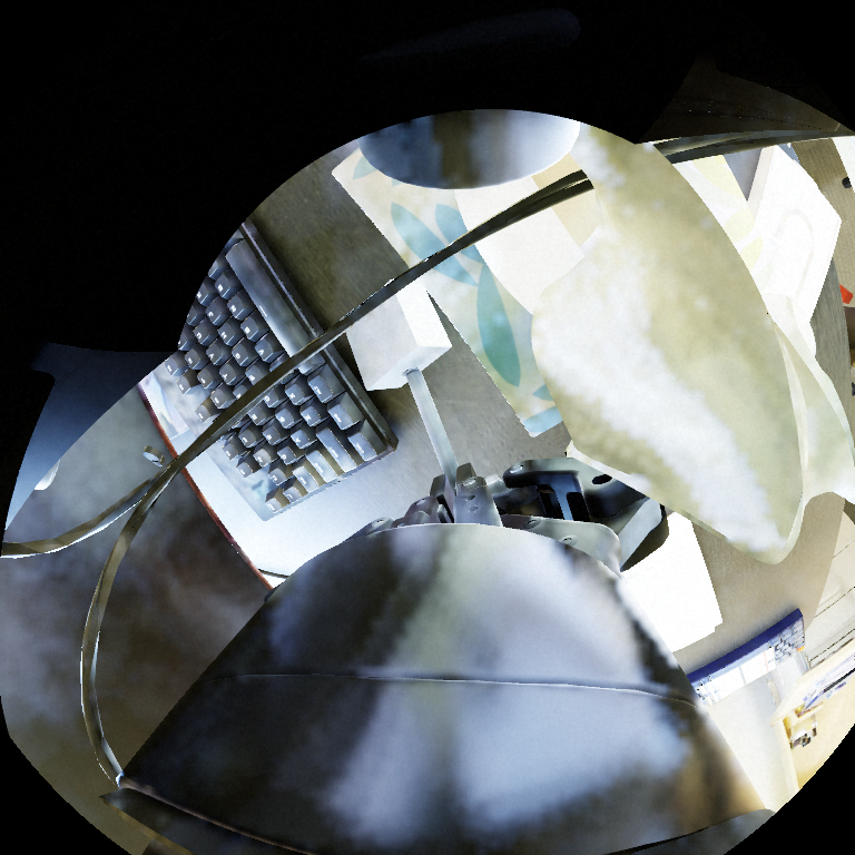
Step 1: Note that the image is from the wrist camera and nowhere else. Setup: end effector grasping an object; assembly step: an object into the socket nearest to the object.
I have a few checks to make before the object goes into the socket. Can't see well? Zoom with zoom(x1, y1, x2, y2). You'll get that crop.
zoom(360, 320, 480, 440)
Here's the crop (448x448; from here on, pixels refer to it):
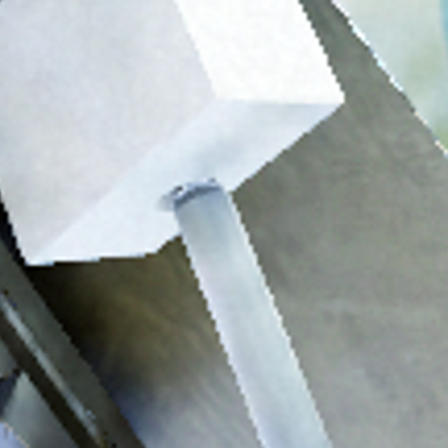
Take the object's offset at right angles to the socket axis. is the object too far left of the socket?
no
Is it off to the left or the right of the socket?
right
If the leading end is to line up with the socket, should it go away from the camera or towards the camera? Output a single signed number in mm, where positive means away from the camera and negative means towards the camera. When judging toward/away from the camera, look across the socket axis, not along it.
9.0
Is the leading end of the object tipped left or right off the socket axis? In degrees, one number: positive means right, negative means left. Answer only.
1
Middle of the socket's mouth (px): (185,195)
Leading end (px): (193,183)
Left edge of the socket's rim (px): (154,208)
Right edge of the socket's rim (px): (216,182)
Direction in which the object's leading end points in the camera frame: [-0.36, -0.92, 0.17]
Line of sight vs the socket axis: 71°
